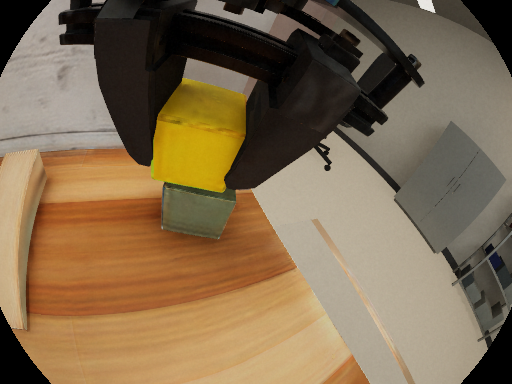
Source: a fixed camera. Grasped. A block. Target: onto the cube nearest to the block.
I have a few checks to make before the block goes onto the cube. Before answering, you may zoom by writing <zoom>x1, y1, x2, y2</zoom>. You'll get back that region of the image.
<zoom>80, 60, 280, 260</zoom>
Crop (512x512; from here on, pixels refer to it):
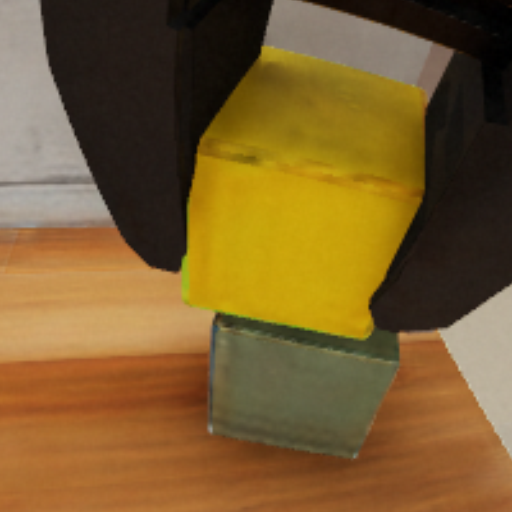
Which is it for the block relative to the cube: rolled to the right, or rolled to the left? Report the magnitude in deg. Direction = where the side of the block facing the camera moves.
right, 2 deg
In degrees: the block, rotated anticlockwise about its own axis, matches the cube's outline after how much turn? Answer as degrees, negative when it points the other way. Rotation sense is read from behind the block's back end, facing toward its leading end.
-2
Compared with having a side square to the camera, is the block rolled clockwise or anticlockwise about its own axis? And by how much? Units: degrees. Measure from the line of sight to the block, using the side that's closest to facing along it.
anticlockwise, 1 deg
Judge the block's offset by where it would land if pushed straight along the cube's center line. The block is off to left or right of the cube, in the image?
Left
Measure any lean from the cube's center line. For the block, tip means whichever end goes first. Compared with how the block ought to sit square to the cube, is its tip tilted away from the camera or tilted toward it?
Away from the camera
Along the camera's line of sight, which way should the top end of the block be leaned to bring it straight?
Away from the camera
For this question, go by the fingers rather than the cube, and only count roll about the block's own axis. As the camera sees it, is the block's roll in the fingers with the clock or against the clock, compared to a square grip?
against the clock
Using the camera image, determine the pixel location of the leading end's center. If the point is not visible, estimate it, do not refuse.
(287, 256)
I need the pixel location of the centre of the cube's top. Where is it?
(316, 285)
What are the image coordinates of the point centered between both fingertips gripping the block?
(294, 231)
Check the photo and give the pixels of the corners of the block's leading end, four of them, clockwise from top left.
(224, 184), (373, 218), (368, 344), (179, 308)
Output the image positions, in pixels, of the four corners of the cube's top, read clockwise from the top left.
(249, 222), (397, 257), (403, 364), (209, 324)
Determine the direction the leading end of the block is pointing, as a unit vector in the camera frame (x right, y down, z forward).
[-0.40, 0.55, 0.73]
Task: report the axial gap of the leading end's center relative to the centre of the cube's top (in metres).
0.005 m
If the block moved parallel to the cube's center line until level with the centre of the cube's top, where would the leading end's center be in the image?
(282, 278)
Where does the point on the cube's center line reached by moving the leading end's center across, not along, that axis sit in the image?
(322, 263)
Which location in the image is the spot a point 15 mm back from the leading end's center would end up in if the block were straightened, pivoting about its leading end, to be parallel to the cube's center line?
(307, 175)
